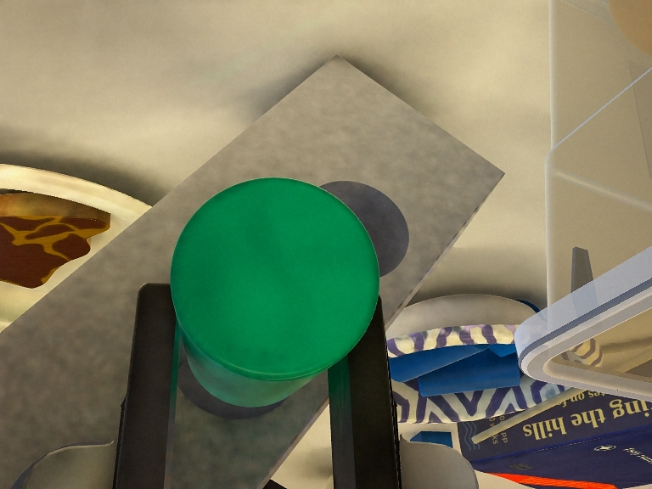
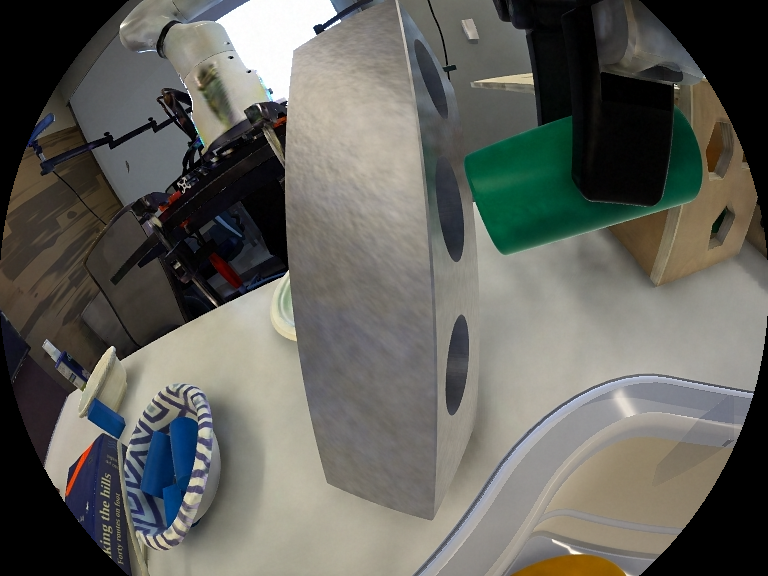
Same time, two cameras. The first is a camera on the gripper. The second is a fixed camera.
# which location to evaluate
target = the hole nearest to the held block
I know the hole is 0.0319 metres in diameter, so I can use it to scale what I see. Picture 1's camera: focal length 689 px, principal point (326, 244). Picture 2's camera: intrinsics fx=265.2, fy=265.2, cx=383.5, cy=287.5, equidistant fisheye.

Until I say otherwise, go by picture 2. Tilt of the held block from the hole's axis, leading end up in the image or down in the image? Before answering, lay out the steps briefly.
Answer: Leading end at (486, 205)
20 mm back along its center line: (552, 181)
If it were straight, that would be at (556, 200)
The difference has a component of 18.9 px up in the image
At about 3.78 px/mm, that's 18.9 / 3.78 = 5.0 mm
Its tail end leans asin(5.0 / 20) = 14° that way, so its leading end points down in the image
So: down
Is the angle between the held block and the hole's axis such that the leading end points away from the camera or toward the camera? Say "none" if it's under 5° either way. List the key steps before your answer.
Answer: If it were straight, the held block would be seen about 84° from end-on
It's seen about 81° from end-on
Its tail end leans 84 - 81 = 3° toward the camera, so its leading end points away from the camera
So: none
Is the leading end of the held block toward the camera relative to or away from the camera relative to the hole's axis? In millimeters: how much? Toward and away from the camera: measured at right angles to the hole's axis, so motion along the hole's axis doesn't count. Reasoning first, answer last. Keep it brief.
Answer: Picture 2: leading end at (486, 205), hole at (452, 208)
Picture 1: leading end at (252, 339), hole at (238, 352)
Let g be the gap along the axis, d the offset away from picture 2's camera, and s the offset downward in picture 2
s ≈ 0.2 mm
In picture 2 it looks 9.5 mm out along the axis: 0.98 g + 0.22 d = 9.5
In picture 1 it looks 2.2 mm across the axis (right is positive): -0.97 d + 0.25 s = 2.2
Solving: g = 10.2 mm, d = -2.2 mm
So: toward, 2.2 mm
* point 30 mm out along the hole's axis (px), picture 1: (254, 295)
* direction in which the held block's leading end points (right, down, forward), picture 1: [-0.16, 0.28, 0.95]
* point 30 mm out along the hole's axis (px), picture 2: (554, 200)
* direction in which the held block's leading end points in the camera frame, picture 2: [-0.78, 0.24, 0.59]
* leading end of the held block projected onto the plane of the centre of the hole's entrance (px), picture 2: (450, 209)
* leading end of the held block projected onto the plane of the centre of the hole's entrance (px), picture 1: (247, 356)
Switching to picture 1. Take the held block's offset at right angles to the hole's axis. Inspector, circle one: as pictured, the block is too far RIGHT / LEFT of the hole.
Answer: Right
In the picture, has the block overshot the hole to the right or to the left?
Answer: It has overshot to the right.
